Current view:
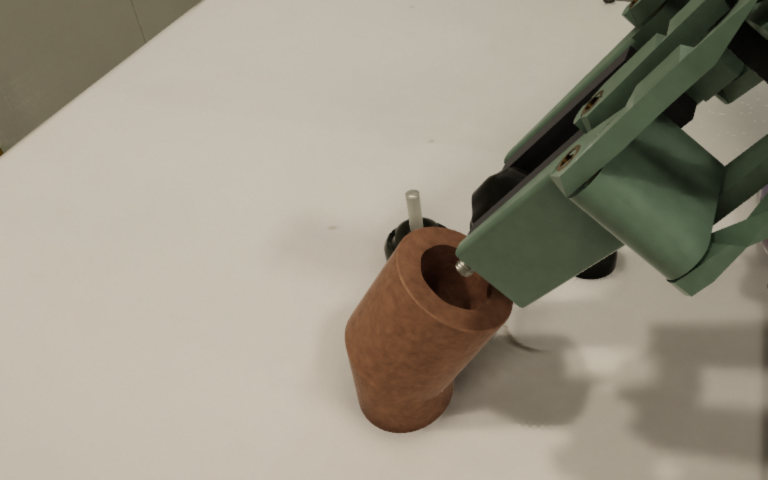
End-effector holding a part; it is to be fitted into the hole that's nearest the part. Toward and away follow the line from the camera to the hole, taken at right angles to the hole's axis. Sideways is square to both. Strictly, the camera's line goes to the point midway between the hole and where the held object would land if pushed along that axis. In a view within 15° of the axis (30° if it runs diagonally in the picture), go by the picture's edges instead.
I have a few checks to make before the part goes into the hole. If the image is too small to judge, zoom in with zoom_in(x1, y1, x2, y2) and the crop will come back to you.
zoom_in(350, 180, 500, 330)
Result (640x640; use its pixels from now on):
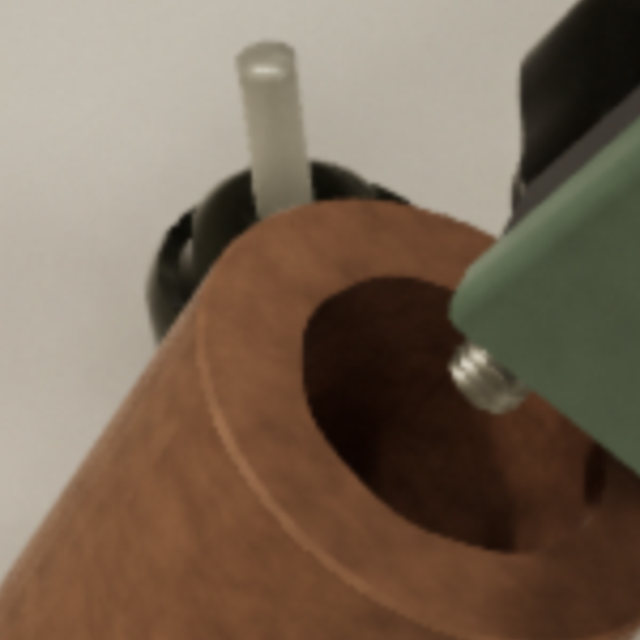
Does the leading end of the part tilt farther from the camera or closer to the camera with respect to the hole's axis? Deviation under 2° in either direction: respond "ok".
farther
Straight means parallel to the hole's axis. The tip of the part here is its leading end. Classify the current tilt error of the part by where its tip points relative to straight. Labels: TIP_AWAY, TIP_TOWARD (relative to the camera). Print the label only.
TIP_AWAY
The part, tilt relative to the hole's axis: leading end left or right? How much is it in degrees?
left, 6.8°
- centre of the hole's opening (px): (454, 411)
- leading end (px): (486, 376)
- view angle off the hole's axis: 49.3°
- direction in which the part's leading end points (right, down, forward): [-0.46, 0.51, 0.73]
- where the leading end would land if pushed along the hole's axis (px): (458, 412)
